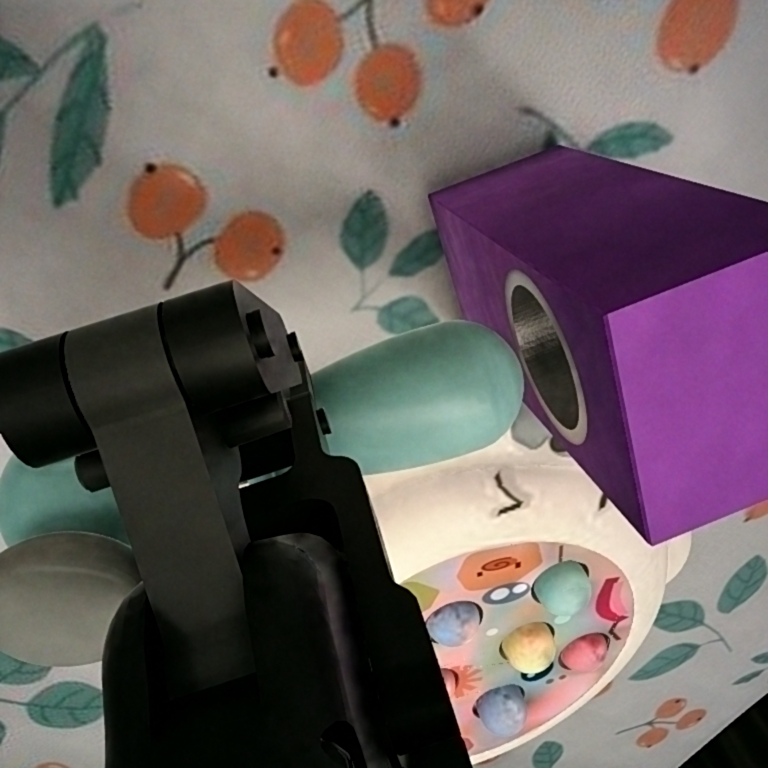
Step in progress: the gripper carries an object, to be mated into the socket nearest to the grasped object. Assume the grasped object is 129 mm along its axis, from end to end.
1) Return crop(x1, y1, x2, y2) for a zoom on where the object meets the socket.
crop(310, 150, 680, 520)
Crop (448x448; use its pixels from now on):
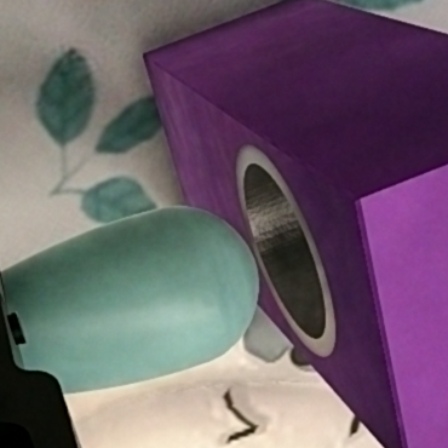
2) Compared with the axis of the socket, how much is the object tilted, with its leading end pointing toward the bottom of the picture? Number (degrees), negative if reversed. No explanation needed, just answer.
5
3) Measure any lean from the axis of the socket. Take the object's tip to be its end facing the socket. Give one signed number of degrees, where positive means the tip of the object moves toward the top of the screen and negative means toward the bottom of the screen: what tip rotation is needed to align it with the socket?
5
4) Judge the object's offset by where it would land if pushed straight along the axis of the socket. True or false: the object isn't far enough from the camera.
True
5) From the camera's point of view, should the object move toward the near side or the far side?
Toward the far side.
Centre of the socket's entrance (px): (282, 252)
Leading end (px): (254, 264)
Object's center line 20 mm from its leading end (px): (160, 292)
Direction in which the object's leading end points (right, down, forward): [0.96, -0.29, 0.04]
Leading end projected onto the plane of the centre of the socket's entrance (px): (285, 252)
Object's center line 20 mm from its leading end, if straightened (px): (163, 299)
